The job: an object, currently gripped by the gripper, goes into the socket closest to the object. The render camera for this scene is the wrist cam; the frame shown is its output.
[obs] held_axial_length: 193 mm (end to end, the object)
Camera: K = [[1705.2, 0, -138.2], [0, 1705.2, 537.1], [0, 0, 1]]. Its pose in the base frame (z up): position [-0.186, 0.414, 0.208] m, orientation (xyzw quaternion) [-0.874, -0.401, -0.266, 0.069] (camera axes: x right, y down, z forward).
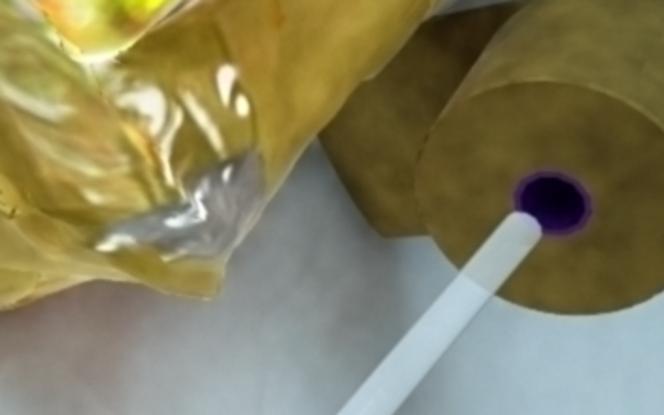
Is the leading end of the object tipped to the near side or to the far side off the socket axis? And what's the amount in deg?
0°

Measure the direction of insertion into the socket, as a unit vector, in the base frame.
[0.00, 0.98, -0.20]

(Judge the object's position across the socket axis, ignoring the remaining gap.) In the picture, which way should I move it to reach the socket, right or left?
right

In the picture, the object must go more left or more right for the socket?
More right

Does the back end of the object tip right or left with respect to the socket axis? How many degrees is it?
left, 6°

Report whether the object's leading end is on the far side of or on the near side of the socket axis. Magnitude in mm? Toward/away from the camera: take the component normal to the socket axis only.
far side, 1.6 mm

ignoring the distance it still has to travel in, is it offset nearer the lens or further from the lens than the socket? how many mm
further from the lens, 1.6 mm

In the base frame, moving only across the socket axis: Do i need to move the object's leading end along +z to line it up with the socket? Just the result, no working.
yes

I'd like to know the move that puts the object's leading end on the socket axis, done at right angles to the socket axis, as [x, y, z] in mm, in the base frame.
[0.3, 0.5, 2.4]

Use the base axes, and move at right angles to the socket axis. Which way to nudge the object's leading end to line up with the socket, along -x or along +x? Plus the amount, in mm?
+x, 0.3 mm
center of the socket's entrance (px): [552, 203]
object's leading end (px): [522, 229]
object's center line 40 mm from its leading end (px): [393, 380]
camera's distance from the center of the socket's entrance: 28.2 cm
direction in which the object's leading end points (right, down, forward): [0.63, -0.61, 0.47]
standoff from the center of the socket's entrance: 6.1 mm
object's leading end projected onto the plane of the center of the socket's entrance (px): [536, 205]
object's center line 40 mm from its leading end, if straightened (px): [421, 397]
